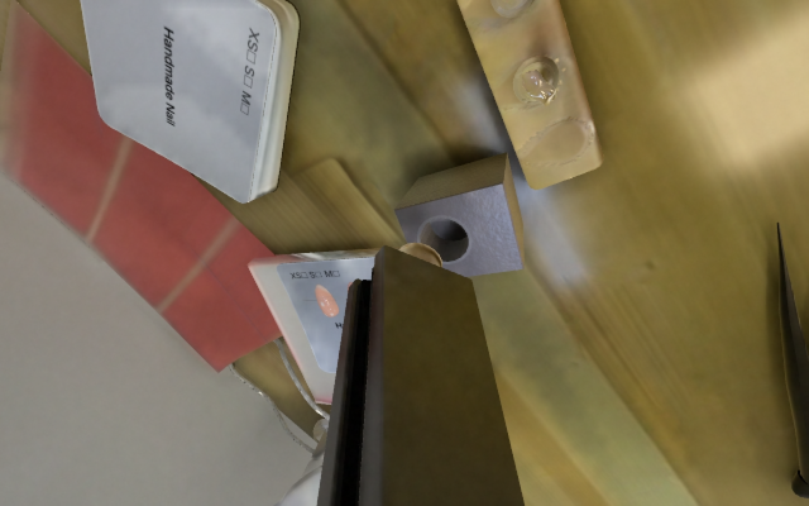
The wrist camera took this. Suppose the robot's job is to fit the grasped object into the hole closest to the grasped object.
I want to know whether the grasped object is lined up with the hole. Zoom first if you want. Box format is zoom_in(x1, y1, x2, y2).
zoom_in(360, 150, 510, 300)
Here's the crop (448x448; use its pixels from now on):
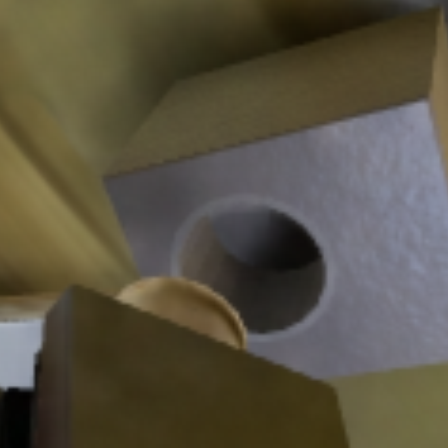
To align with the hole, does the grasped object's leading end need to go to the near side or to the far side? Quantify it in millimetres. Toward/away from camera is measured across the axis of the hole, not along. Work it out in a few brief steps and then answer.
Leading end at (176,334), hole at (251,271)
Gap along the axis ≈ 21.9 mm
Pushed straight in, it lands at (230,219)
Its miss has a component of 39.5 px to the near side
Scale that way ≈ 8.39 px/mm
Offset = 39.5 / 8.39 = 4.7 mm
=> far side, 4.7 mm
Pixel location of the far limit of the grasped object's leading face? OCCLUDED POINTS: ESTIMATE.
(157,383)
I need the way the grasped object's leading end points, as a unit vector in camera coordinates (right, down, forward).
[0.28, -0.59, 0.76]
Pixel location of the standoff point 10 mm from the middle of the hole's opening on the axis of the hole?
(231,321)
